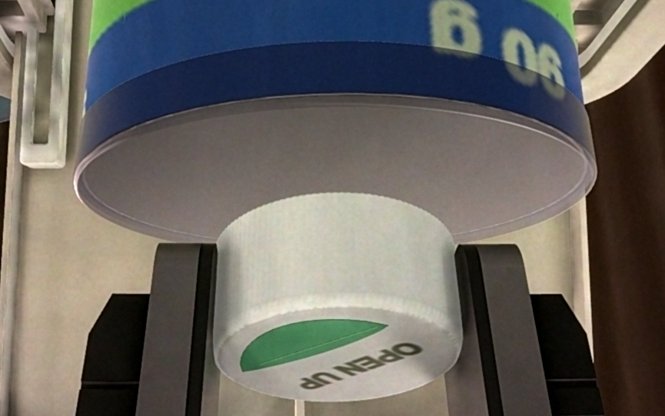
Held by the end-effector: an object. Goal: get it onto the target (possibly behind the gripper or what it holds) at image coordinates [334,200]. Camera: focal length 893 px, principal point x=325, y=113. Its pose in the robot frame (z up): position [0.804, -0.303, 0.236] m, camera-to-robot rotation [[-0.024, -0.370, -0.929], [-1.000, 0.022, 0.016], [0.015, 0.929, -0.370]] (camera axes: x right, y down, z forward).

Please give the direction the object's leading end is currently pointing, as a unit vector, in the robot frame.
[-0.27, 0.01, -0.96]
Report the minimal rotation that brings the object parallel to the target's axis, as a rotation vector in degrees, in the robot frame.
[-1, -16, 0]
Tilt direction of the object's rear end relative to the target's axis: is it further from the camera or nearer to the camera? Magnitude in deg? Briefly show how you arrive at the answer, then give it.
If it were straight, the object would be seen about 77° from end-on
It's seen about 61° from end-on
Its rear end leans 77 - 61 = 16° nearer to the camera, so its leading end points further from the camera
Answer: 16 degrees nearer
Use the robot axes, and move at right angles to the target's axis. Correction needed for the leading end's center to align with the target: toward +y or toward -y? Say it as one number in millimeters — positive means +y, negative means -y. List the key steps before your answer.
Move to the right ≈ 0.2 mm, along [-0.01, -1.00, 0.00]
Move further from the camera ≈ 0.1 mm, along [-1.00, 0.01, 0.00]
y: 0.2 × -1.0 + 0.1 × 0.01 = -0.2 mm
Answer: -0.2
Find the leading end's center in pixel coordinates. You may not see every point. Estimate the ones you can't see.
x=334, y=255
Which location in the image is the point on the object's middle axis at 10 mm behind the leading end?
x=336, y=328
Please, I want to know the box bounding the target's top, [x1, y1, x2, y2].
[71, 104, 598, 256]
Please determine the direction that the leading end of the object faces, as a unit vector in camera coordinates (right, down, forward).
[-0.02, -0.79, 0.61]
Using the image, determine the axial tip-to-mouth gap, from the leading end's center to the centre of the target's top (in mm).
7.4
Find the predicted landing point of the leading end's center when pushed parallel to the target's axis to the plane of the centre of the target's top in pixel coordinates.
x=333, y=200
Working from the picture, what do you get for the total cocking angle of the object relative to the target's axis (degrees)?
16
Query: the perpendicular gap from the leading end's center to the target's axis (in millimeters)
0.2
